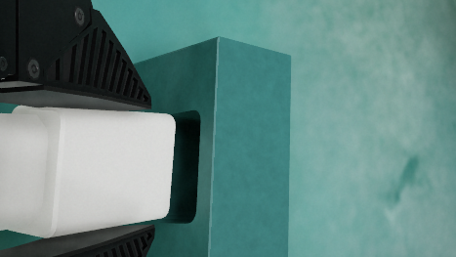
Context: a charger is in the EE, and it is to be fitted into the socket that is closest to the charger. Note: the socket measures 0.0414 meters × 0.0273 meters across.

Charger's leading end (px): (148, 163)
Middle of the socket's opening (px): (177, 166)
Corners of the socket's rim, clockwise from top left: (160, 116), (201, 108), (195, 223), (154, 222)
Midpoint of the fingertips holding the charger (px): (116, 168)
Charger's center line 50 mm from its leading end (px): (36, 169)
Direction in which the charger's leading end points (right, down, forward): [0.45, 0.08, 0.89]
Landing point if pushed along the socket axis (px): (161, 164)
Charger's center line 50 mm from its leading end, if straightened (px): (12, 153)
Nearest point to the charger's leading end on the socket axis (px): (164, 165)
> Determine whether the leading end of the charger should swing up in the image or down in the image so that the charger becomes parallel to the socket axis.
Down
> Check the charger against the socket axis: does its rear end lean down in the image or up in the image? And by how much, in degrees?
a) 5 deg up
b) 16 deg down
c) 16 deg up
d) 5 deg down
d
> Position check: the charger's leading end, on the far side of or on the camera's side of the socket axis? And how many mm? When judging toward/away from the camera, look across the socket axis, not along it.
Far side, 11.0 mm
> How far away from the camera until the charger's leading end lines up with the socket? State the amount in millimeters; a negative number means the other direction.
-11.0
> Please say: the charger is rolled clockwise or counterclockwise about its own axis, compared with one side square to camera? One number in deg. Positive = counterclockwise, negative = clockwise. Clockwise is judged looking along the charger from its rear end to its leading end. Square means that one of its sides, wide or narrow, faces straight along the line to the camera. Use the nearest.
-7
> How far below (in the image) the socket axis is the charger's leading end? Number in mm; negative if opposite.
-0.4
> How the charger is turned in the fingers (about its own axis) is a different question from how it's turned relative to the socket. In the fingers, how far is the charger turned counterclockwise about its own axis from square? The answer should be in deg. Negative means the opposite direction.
-8
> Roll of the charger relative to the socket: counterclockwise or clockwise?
Clockwise
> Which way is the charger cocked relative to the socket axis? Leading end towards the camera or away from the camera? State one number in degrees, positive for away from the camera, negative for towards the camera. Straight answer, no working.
+17
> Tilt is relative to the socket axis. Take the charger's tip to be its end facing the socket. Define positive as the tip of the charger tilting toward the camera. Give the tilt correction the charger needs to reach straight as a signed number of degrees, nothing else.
17
